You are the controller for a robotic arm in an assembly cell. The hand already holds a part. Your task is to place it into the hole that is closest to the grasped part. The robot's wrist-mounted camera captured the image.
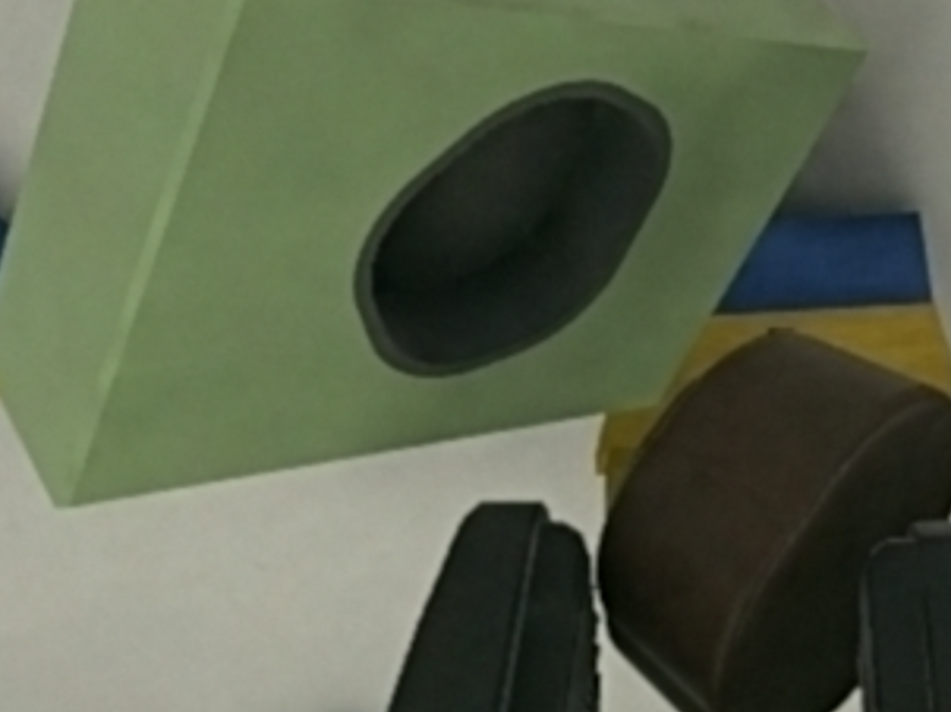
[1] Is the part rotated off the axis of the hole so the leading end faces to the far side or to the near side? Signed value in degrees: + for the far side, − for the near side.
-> 4.9
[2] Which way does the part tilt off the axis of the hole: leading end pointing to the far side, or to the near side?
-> far side
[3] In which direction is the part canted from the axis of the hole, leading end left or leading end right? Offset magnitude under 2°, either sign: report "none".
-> left
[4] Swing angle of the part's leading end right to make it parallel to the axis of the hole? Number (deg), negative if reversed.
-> 14.9
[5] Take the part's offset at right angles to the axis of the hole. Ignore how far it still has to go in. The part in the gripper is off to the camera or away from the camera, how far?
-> To the camera, 4 mm.
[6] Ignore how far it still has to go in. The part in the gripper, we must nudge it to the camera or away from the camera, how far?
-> Away from the camera, 4 mm.
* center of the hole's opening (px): (519, 237)
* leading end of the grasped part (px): (676, 464)
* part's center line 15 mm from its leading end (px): (842, 574)
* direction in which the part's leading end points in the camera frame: [-0.74, -0.42, 0.52]
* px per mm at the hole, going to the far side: 6.9
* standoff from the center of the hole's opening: 27 mm
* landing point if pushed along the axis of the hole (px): (484, 232)
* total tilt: 15.7°
